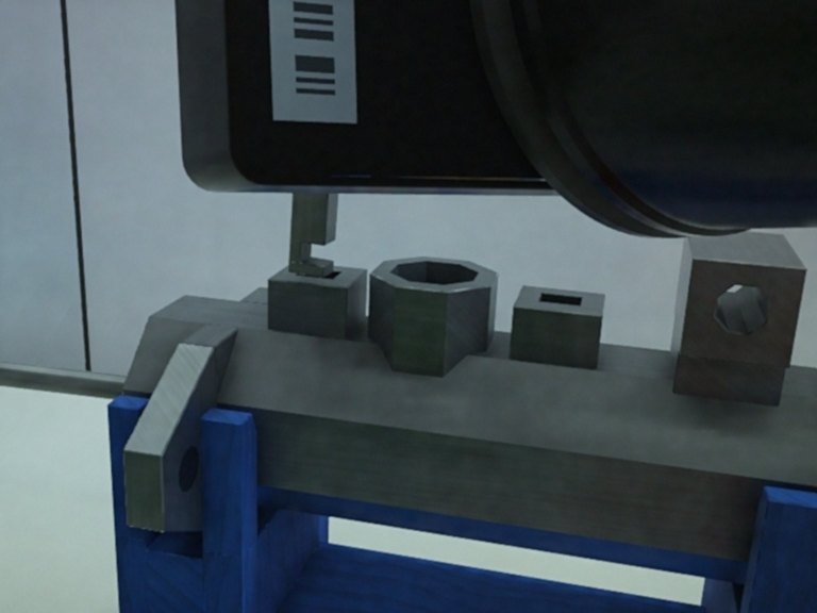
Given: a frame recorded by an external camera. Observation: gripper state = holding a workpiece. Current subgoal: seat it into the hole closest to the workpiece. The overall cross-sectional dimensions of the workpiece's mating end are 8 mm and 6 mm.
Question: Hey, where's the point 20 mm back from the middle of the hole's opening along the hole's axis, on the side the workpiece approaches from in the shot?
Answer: (320, 183)
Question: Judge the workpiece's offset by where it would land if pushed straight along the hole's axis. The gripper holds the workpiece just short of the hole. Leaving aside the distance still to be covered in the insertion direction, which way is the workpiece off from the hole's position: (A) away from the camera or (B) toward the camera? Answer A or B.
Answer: B
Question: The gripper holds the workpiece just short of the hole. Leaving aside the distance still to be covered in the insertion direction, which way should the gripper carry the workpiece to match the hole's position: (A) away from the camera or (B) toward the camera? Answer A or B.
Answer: A
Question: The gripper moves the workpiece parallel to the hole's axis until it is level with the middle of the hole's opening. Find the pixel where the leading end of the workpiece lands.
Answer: (310, 284)
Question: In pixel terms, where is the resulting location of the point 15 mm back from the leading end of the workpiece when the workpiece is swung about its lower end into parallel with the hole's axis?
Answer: (311, 201)
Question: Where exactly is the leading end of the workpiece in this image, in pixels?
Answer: (310, 272)
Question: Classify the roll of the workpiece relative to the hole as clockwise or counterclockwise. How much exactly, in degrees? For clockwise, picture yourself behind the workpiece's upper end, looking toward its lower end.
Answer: clockwise, 5 degrees
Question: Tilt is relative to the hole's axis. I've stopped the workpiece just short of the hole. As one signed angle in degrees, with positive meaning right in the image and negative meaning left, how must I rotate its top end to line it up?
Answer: -3°
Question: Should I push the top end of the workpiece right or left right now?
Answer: Left
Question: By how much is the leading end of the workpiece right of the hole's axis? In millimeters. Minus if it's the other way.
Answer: -1.7
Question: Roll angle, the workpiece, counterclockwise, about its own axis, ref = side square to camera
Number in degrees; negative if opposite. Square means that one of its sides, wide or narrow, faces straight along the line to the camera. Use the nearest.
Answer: -23
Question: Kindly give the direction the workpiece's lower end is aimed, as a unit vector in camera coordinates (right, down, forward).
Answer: [-0.09, 0.95, 0.29]
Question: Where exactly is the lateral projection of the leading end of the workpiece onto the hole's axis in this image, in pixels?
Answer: (319, 261)
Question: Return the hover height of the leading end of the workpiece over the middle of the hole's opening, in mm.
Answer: 2.7 mm
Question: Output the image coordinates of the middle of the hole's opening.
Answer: (318, 273)
